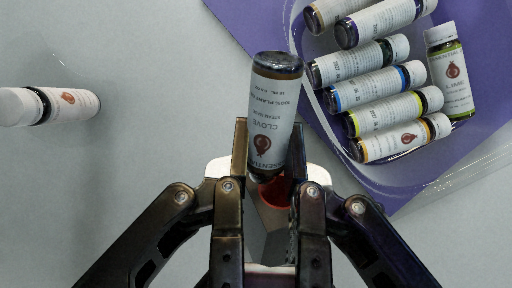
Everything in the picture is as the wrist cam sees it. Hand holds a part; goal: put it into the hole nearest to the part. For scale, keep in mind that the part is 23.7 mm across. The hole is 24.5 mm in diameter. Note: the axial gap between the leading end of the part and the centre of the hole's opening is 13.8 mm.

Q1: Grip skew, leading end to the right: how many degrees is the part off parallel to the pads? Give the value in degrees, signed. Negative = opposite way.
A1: -1
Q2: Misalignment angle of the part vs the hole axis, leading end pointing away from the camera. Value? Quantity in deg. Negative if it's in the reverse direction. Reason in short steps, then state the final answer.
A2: If it were straight, the part would be seen about 40° from end-on
It's seen about 49° from end-on
Its rear end leans 49 - 40 = 9° further from the camera, so its leading end points nearer to the camera
Answer: -9
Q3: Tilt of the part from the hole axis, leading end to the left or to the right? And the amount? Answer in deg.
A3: 1° right
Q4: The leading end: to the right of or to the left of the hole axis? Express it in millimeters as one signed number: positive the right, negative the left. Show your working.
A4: Leading end at [262, 175], hole at [279, 190]
Gap along the axis ≈ 13.8 mm
Pushed straight in, it lands at [260, 189]
Its miss has a component of 19.1 px to the left
Scale that way ≈ 1.6 px/mm
Offset = 19.1 / 1.6 = 11.9 mm
Answer: -11.9
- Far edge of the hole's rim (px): [282, 175]
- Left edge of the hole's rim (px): [260, 186]
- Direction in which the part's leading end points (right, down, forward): [-0.09, 0.82, 0.57]
